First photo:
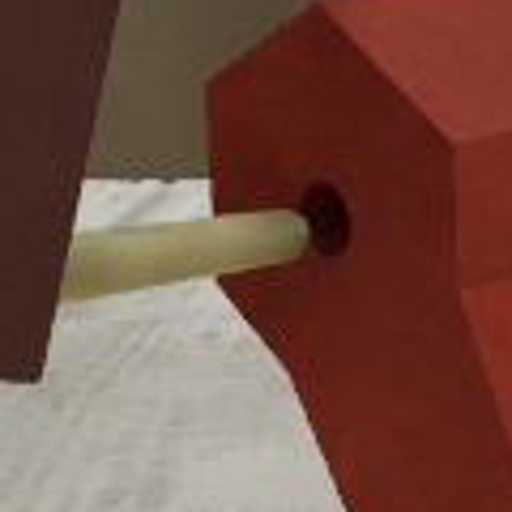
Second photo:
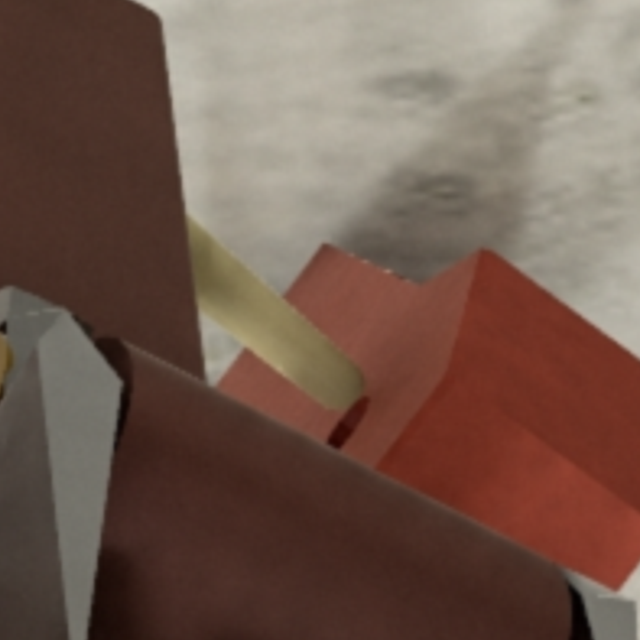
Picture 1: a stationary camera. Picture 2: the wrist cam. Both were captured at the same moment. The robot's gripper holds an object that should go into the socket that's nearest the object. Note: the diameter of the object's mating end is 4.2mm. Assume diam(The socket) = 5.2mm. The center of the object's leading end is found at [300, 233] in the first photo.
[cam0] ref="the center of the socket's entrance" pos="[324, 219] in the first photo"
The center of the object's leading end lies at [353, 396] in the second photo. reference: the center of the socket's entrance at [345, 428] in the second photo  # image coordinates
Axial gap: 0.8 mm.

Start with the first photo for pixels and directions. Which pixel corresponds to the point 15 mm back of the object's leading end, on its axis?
[100, 263]
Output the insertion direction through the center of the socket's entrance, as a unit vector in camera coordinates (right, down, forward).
[0.87, -0.17, 0.47]
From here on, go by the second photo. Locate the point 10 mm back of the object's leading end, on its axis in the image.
[238, 300]
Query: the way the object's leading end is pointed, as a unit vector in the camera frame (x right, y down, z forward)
[0.76, 0.63, 0.13]
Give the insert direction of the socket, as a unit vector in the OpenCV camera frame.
[0.81, 0.59, 0.03]
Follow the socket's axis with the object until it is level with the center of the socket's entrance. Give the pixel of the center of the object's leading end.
[363, 403]
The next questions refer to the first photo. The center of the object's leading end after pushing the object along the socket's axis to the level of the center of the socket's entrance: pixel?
[309, 230]
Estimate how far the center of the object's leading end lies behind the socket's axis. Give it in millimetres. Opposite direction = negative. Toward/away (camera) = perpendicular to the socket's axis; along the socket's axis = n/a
1.9
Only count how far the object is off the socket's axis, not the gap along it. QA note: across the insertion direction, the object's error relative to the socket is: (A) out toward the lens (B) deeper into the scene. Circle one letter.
B
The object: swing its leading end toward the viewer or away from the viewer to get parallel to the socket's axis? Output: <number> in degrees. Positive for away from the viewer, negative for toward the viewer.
5
